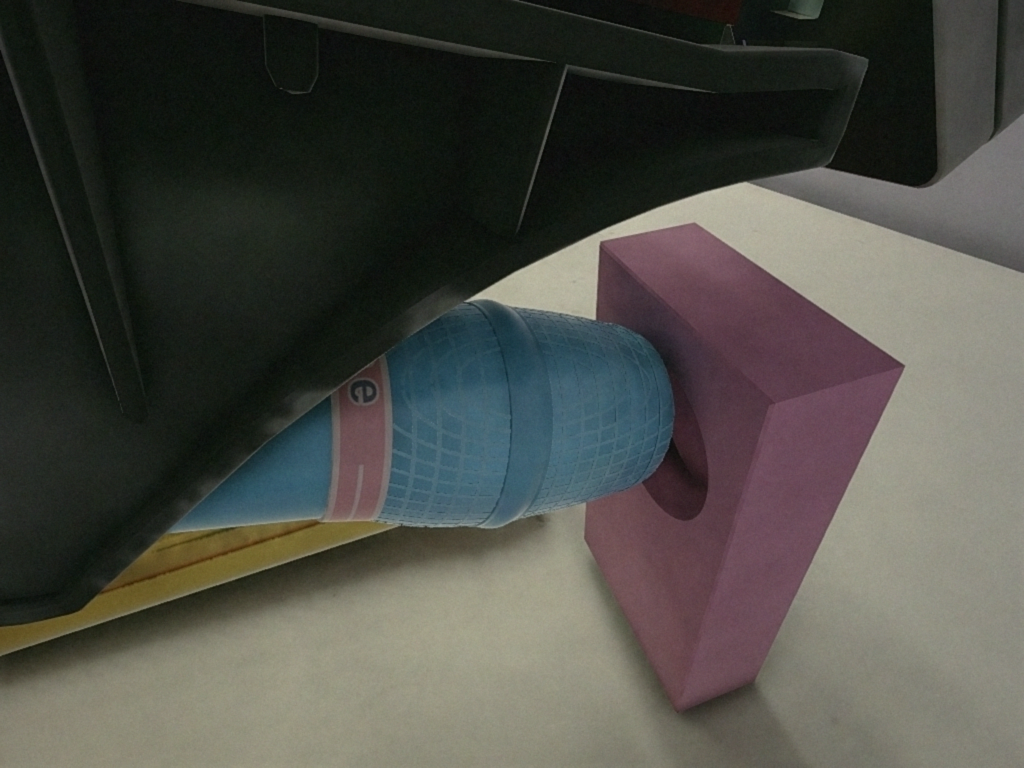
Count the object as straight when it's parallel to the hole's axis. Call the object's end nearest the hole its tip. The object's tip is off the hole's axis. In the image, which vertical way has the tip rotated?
Down
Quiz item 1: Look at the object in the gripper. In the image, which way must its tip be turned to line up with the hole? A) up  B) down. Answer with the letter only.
A
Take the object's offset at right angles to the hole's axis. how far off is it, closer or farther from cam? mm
closer, 3 mm
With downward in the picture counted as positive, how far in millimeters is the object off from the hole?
-8 mm
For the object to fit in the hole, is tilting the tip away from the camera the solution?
No
